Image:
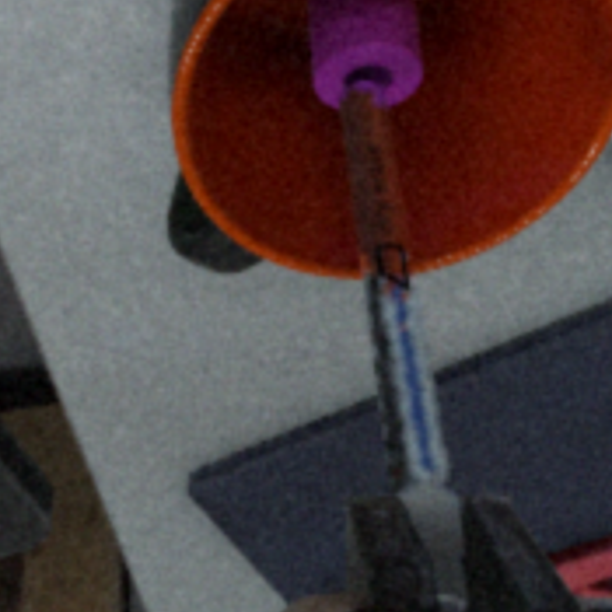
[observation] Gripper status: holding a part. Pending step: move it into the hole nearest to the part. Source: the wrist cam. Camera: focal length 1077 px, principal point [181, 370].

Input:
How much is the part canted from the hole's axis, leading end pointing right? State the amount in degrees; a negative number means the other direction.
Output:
-2

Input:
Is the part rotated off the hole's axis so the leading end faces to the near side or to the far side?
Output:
Far side
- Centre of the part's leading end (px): [361, 97]
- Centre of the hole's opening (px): [368, 80]
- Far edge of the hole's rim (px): [369, 95]
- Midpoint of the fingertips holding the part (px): [428, 559]
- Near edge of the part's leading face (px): [359, 78]
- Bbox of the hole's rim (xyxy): [343, 64, 393, 95]
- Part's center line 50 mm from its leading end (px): [388, 274]
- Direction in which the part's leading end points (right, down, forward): [0.00, -0.81, 0.59]
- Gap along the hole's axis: 5.6 mm
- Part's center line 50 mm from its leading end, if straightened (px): [381, 310]
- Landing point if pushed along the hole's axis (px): [359, 75]
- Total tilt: 15 deg
